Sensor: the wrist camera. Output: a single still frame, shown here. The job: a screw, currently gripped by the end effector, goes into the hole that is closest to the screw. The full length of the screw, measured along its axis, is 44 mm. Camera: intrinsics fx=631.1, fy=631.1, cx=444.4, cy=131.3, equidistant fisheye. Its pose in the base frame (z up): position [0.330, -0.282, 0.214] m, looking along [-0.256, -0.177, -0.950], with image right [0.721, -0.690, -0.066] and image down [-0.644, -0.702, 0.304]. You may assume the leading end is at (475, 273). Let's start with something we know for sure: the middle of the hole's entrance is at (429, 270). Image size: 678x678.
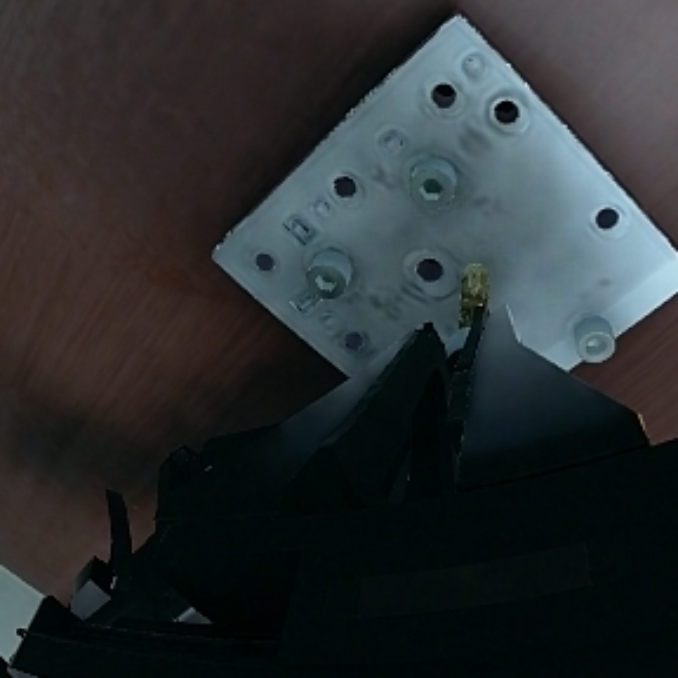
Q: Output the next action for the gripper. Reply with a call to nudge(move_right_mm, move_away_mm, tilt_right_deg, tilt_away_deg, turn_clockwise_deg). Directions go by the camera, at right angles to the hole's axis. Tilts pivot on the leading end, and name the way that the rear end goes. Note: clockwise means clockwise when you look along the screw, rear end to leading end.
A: nudge(-13.3, 6.3, -1, 1, 0)
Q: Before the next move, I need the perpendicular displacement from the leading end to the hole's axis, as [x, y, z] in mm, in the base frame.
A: [-13.5, 5.9, 0.0]
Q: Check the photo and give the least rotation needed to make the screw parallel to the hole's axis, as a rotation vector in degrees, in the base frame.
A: [0, -1, 0]
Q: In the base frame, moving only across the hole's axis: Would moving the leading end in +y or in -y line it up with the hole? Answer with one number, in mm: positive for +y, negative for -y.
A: 6
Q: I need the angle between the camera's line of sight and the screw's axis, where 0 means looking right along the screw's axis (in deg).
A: 30°
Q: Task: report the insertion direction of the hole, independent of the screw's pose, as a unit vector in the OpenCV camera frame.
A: [0.07, -0.30, 0.95]
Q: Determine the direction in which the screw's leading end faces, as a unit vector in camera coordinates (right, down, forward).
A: [0.05, -0.30, 0.95]
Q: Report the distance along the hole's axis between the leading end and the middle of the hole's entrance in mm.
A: 9 mm
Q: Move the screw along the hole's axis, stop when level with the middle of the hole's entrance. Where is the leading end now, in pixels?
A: (475, 257)
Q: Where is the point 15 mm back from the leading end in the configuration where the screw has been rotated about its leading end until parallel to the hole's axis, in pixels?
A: (473, 302)
